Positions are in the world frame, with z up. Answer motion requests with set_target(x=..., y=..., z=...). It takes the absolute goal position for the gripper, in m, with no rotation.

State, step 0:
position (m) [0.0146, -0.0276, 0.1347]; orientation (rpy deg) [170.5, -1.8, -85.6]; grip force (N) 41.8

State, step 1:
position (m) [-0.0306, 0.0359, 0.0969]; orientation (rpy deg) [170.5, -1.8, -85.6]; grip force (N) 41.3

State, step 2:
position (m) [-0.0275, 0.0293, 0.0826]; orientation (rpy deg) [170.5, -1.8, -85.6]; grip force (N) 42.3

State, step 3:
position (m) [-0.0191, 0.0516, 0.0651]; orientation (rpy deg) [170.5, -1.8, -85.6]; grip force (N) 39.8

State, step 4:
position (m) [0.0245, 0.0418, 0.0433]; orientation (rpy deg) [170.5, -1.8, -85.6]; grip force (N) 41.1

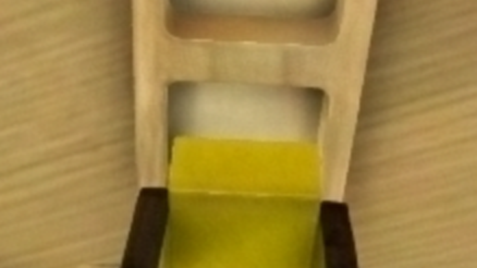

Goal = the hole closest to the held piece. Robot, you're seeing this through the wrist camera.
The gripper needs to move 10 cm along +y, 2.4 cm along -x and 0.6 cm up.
set_target(x=0.0005, y=0.1418, z=0.0493)
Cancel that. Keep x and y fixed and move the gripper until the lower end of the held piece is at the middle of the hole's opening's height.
set_target(x=0.0245, y=0.0418, z=0.0238)
